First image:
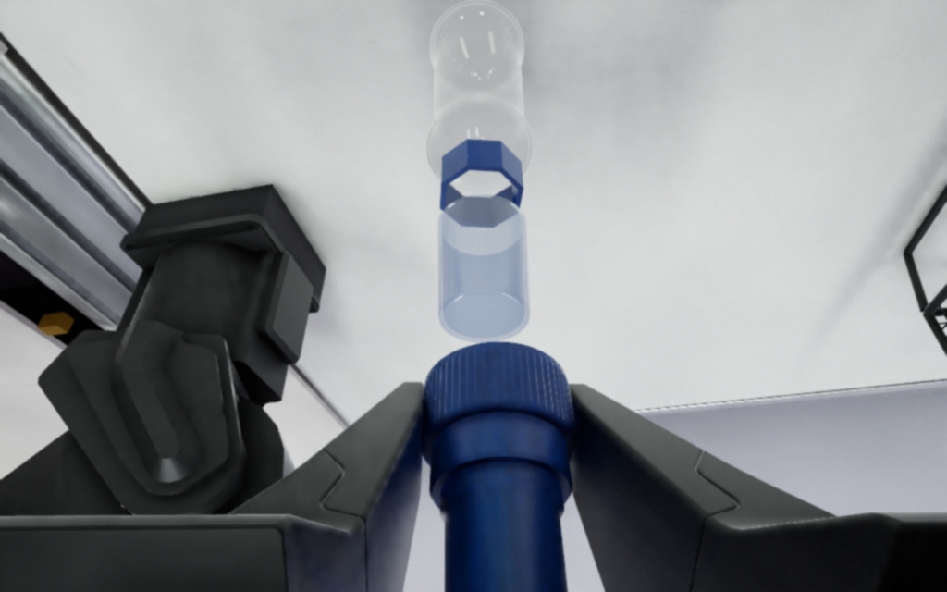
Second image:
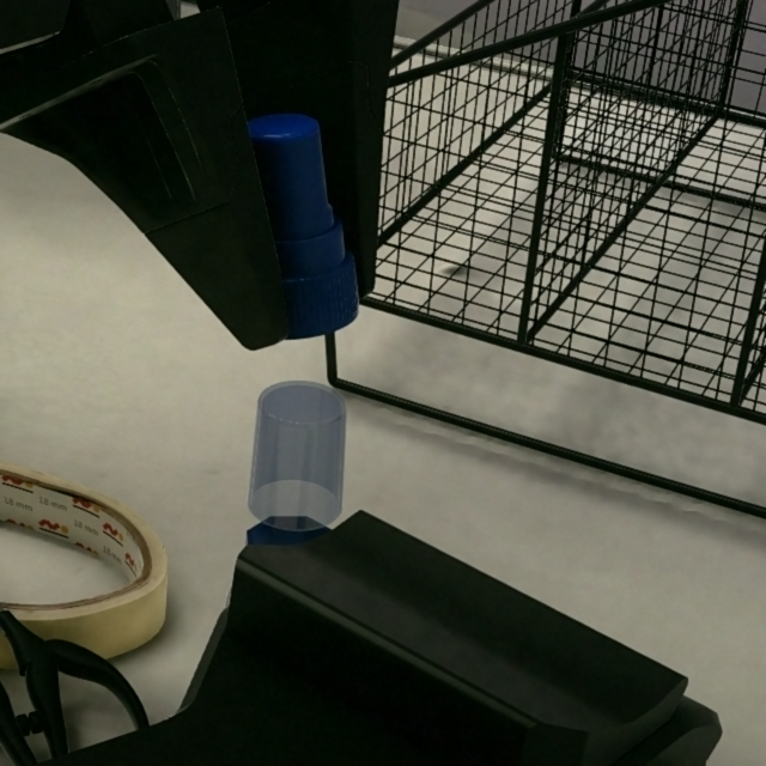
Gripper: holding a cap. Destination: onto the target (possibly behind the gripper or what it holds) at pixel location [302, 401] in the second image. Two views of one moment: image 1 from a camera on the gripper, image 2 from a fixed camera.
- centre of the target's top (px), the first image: (484, 319)
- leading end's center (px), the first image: (495, 390)
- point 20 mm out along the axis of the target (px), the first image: (486, 401)
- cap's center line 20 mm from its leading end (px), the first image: (500, 483)
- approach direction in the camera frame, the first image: [-0.01, -0.79, 0.61]
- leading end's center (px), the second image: (297, 317)
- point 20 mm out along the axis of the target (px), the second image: (307, 324)
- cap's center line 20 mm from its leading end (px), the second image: (289, 233)
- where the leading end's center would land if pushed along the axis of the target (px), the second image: (292, 392)
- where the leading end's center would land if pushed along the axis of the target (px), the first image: (492, 308)

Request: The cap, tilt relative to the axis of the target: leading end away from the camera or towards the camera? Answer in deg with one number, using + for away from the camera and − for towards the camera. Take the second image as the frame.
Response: -6

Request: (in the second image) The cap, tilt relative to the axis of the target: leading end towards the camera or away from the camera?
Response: towards

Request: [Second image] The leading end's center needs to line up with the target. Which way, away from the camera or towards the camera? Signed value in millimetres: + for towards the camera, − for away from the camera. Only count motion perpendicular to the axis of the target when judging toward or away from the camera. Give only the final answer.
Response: 3.7

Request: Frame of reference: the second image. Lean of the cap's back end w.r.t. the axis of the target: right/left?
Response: left

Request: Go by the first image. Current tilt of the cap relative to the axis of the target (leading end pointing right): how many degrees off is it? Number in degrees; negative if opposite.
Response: 0

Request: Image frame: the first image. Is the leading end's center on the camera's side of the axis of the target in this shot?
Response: yes

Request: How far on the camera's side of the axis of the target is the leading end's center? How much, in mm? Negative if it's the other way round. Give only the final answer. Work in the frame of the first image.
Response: 4.1

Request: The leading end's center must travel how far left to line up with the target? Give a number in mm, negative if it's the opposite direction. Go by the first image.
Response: 1.9

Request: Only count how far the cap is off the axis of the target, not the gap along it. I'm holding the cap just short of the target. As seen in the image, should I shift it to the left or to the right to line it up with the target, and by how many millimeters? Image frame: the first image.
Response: To the left, 1.9 mm
